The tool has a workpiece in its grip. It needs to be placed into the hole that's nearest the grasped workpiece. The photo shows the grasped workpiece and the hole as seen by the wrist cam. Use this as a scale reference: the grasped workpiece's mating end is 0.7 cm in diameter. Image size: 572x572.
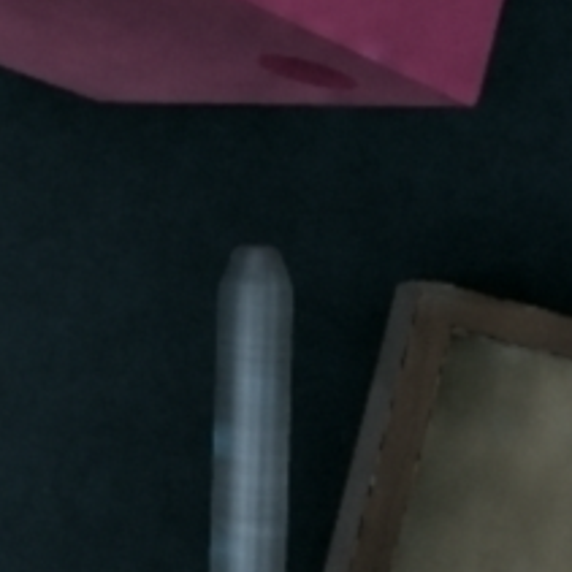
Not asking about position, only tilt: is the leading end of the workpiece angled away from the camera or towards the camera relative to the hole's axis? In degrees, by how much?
1° away
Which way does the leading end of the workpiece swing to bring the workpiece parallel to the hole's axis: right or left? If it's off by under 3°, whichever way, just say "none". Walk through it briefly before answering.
Leading end at [256, 246]
30 mm back along its center line: [247, 564]
If it were straight, that would be at [177, 553]
The difference has a component of 70.2 px right
At about 10.58 px/mm, that's 70.2 / 10.58 = 6.6 mm
Its rear end leans asin(6.6 / 30) = 13° that way, so its leading end points left
So: Right
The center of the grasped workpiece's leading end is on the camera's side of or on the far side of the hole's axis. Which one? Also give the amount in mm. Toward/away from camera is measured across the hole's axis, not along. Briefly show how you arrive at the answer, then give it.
Leading end at [256, 246], hole at [306, 72]
Gap along the axis ≈ 17.8 mm
Pushed straight in, it lands at [303, 65]
Its miss has a component of 5.8 px towards the camera
Scale that way ≈ 2.24 px/mm
Offset = 5.8 / 2.24 = 2.6 mm
So: 2.6 mm to the camera's side
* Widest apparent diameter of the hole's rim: 107 px
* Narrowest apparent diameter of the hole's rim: 23 px
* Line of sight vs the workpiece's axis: 86°
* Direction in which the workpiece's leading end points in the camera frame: [0.03, -1.00, 0.03]
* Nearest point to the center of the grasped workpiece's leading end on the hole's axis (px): [260, 249]
